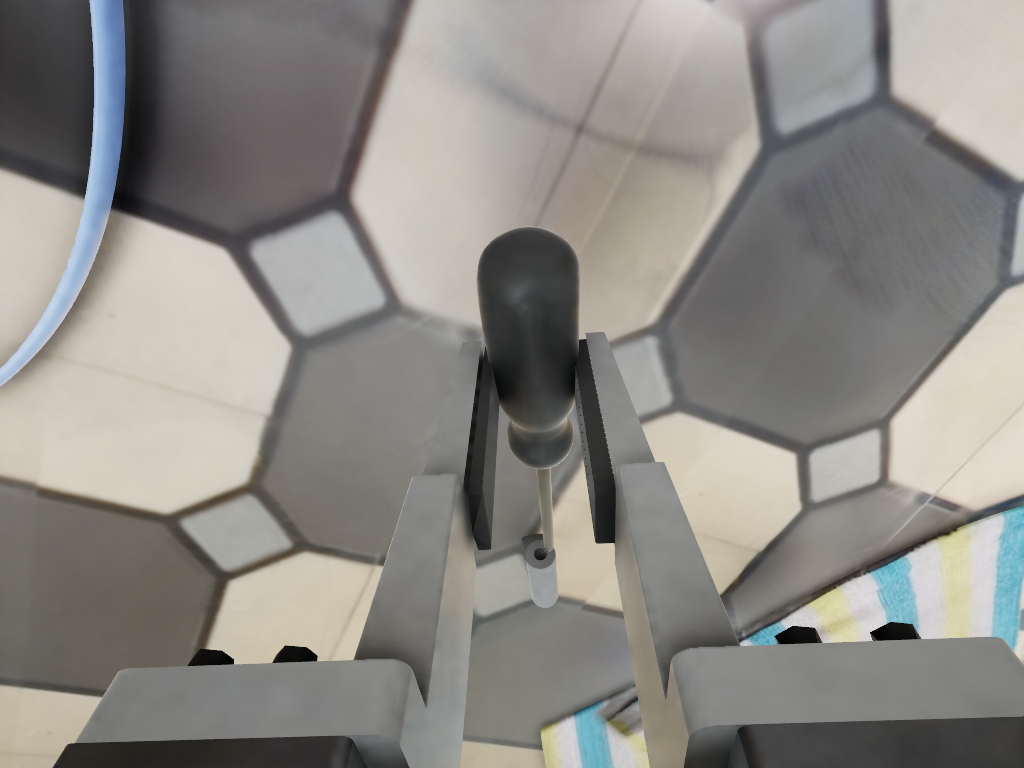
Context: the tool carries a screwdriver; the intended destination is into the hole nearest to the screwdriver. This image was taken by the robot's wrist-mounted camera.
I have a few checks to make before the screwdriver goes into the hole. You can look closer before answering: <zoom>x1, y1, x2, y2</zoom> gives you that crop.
<zoom>500, 470, 600, 570</zoom>
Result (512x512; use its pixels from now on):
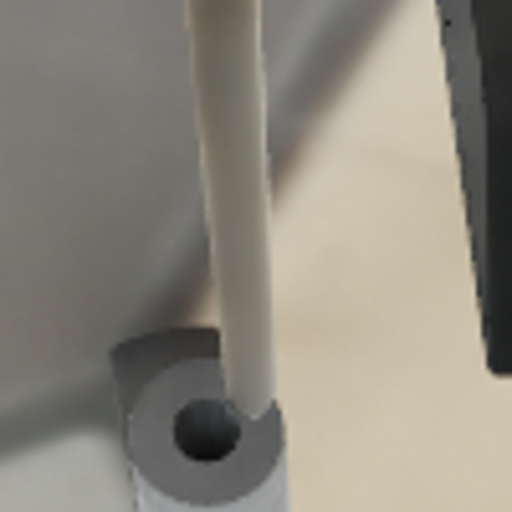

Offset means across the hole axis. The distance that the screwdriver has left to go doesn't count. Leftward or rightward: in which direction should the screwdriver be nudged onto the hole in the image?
Leftward

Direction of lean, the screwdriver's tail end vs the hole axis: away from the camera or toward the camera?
Toward

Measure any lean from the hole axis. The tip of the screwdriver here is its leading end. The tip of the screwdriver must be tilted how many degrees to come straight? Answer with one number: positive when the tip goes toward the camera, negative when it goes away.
+9°

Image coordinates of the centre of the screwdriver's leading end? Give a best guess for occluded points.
(253, 411)

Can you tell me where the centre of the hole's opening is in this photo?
(206, 430)

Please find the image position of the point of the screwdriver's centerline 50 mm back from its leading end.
(238, 217)

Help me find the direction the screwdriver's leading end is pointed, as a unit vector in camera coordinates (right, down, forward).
[0.08, 0.53, 0.85]

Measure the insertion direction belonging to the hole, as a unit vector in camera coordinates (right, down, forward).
[0.09, 0.66, 0.75]

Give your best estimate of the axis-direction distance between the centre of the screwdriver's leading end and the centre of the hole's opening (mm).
4 mm

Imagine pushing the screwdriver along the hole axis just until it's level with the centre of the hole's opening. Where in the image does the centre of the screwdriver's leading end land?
(255, 429)

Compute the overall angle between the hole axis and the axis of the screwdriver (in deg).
9°
